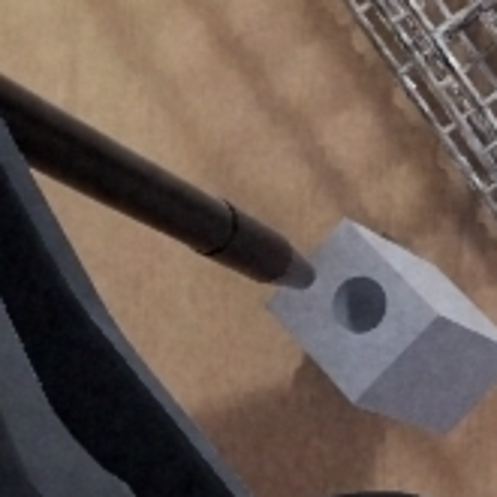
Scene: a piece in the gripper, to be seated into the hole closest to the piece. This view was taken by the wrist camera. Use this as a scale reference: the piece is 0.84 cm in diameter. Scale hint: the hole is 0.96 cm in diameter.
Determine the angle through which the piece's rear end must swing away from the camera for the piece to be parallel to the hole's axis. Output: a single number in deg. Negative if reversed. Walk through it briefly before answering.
If it were straight, the piece would be seen about 26° from end-on
It's seen about 22° from end-on
Its rear end leans 26 - 22 = 4° nearer to the camera, so its leading end points further from the camera
=> 4
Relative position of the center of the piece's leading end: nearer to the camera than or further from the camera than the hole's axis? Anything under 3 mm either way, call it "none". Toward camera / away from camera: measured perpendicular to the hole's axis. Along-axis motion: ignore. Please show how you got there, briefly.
Leading end at x=310, y=280, hole at x=359, y=304
Gap along the axis ≈ 20.6 mm
Pushed straight in, it lands at x=362, y=303
Its miss has a component of 2.1 px nearer to the camera
Scale that way ≈ 5.67 px/mm
Offset = 2.1 / 5.67 = 0.4 mm
=> none
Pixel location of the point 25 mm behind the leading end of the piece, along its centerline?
x=252, y=248
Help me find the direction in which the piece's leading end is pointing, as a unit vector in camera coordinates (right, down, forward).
[0.48, 0.29, 0.83]
